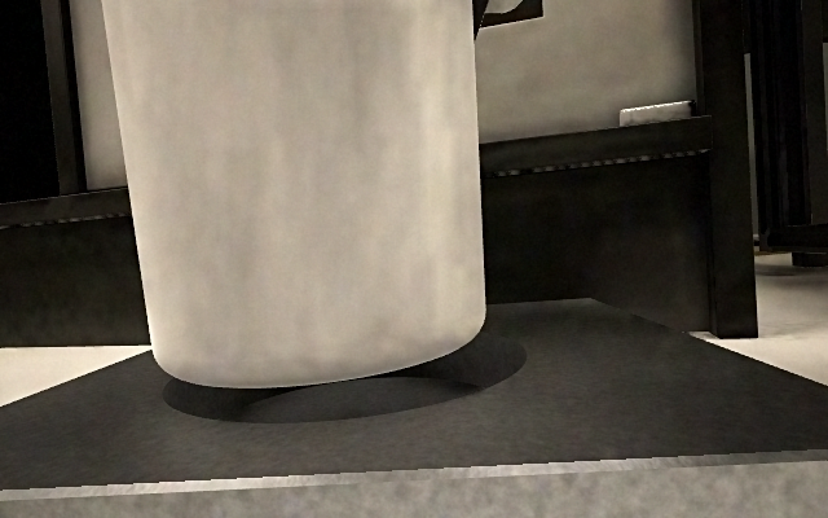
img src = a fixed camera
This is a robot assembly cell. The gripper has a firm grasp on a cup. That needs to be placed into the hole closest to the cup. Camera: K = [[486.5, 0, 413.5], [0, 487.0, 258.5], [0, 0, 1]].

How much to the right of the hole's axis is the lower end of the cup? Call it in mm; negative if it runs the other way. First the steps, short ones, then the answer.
Bottom at (331, 346), hole at (353, 359)
Gap along the axis ≈ 2.2 mm
Pushed straight in, it lands at (331, 357)
Its miss has a component of 20.9 px to the left
Scale that way ≈ 5.06 px/mm
Offset = 20.9 / 5.06 = 4.1 mm
Answer: -4.1
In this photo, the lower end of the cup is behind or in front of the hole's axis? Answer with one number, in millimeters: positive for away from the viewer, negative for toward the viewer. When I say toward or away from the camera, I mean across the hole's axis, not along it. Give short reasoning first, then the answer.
Bottom at (331, 346), hole at (353, 359)
Gap along the axis ≈ 2.2 mm
Pushed straight in, it lands at (331, 357)
Its miss has a component of 3.5 px away from the viewer
Scale that way ≈ 1.11 px/mm
Offset = 3.5 / 1.11 = 3.2 mm
Answer: +3.2
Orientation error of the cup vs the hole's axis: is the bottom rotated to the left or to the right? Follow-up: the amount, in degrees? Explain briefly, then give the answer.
Bottom at (331, 346)
50 mm back along its center line: (307, 98)
If it were straight, that would be at (311, 98)
The difference has a component of 4.1 px to the left
At about 5.11 px/mm, that's 4.1 / 5.11 = 0.8 mm
Its top leans asin(0.8 / 50) = 1° that way, so its bottom points to the right
Answer: 1 degree right
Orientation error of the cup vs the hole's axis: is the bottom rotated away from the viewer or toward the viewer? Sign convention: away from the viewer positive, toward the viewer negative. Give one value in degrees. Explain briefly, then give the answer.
If it were straight, the cup would be seen about 79° from end-on
It's seen about 79° from end-on
Its top leans 79 - 79 = 0°
Answer: 0
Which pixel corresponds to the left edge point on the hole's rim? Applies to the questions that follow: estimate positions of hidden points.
(171, 378)
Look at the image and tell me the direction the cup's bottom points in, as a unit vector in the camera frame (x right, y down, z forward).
[0.09, 1.00, 0.03]
